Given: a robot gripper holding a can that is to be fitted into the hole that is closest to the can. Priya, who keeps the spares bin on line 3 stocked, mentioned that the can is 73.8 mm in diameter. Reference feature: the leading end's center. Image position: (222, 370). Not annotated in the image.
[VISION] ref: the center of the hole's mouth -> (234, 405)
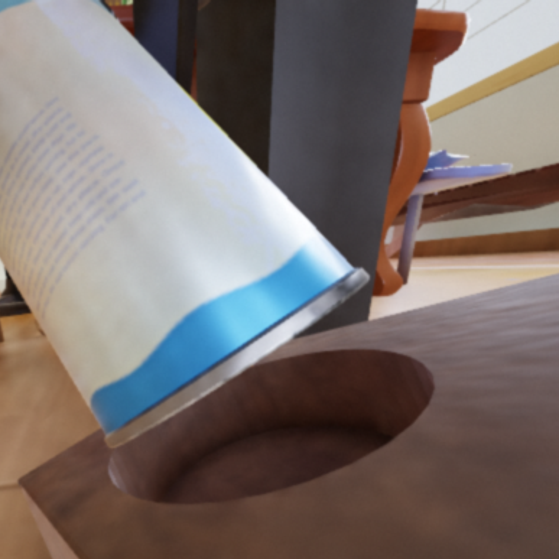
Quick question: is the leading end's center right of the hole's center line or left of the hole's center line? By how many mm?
0.9 mm right
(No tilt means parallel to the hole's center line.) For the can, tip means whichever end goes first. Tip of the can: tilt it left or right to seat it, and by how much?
Left by 12°
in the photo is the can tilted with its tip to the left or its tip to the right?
right
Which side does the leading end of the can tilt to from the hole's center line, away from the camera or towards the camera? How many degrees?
9 degrees towards
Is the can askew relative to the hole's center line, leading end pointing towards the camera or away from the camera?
towards
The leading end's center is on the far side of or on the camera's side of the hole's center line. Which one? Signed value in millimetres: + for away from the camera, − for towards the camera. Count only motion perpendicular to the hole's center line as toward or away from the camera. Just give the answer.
1.0
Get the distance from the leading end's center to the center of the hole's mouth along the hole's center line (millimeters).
10.1
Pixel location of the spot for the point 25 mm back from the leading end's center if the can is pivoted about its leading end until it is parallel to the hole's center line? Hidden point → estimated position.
(185, 288)
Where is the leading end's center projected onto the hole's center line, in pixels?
(219, 372)
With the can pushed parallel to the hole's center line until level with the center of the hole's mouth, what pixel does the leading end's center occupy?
(237, 403)
